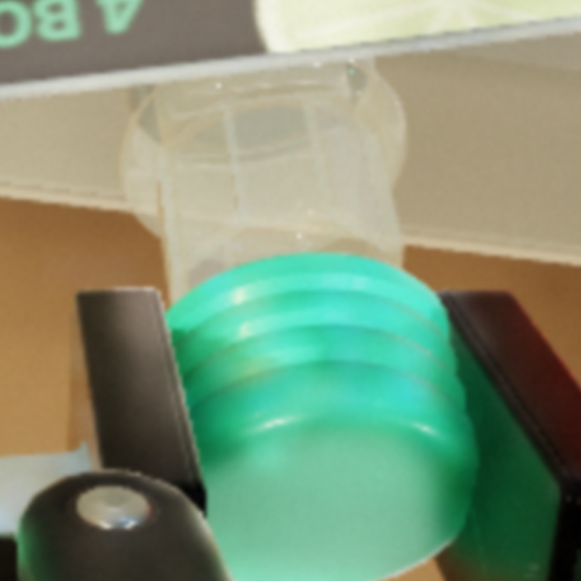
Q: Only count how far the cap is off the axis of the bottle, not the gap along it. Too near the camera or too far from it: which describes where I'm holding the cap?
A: Too far from it.
